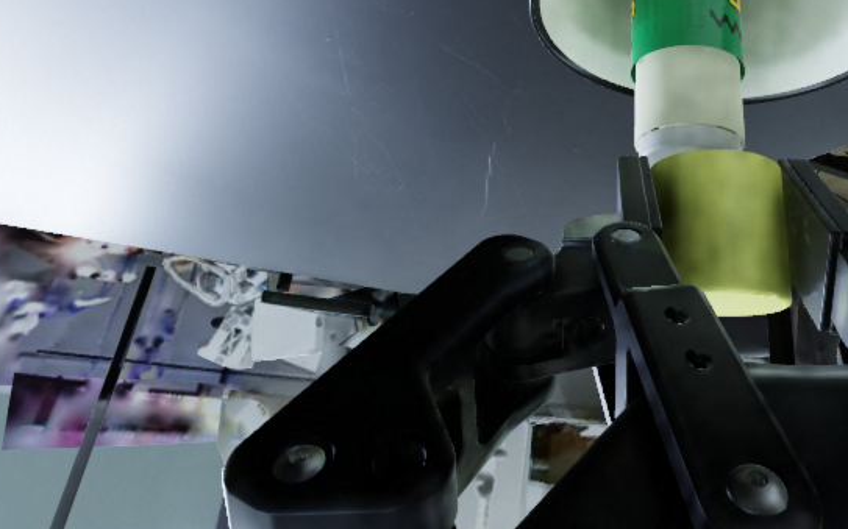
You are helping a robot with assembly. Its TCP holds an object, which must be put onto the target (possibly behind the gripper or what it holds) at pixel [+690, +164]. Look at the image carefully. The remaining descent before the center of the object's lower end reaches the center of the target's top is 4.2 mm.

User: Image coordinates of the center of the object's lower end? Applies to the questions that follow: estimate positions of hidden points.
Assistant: (713, 173)

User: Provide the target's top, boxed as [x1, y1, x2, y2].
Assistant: [639, 145, 742, 182]

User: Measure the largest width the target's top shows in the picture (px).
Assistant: 102

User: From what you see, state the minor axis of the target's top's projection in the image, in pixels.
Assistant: 38

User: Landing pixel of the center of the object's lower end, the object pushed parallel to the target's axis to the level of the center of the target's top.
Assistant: (713, 156)

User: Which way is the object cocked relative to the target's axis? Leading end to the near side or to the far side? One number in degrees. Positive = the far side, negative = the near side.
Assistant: -1.2

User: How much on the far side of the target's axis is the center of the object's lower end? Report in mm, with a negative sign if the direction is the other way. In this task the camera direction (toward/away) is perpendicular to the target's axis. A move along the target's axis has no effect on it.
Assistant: -5.3

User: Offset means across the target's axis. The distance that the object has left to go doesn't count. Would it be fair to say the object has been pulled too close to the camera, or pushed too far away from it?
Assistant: pulled

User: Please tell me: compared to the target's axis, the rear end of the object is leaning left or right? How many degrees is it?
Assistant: 0.3° right
